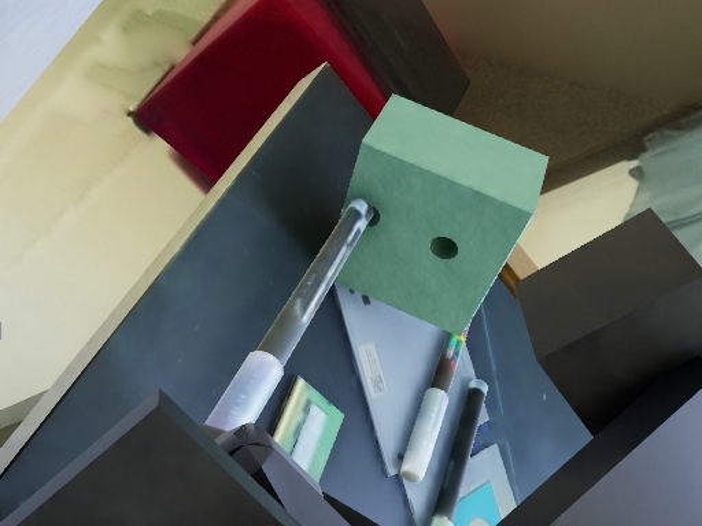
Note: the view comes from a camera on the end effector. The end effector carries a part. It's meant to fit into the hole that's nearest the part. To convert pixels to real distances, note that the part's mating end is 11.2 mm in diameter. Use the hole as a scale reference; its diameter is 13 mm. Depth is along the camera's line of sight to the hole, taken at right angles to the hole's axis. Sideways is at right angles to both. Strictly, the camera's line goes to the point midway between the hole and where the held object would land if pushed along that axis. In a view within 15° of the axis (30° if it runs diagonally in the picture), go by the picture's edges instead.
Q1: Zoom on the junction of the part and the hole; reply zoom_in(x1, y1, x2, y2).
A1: zoom_in(310, 140, 450, 280)
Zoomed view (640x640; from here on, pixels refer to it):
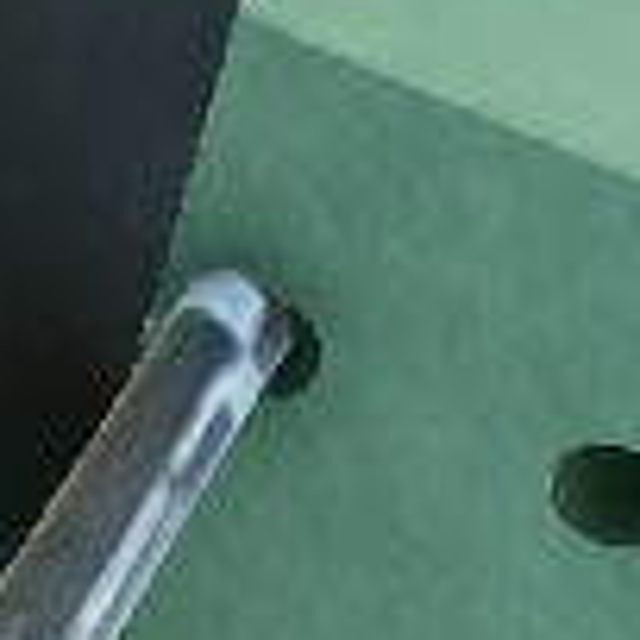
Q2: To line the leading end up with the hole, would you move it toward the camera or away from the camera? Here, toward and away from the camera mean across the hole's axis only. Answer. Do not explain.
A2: away
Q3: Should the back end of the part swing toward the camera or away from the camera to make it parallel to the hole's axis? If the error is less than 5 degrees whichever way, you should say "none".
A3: none
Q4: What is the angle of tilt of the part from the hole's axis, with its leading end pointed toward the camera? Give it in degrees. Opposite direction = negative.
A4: -3
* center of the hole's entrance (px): (259, 345)
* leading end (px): (238, 316)
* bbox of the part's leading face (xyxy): [184, 266, 293, 364]
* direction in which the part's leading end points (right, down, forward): [0.34, -0.60, 0.73]
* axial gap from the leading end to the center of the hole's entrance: 3.1 mm
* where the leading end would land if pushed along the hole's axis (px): (249, 297)
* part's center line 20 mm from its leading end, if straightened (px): (164, 445)
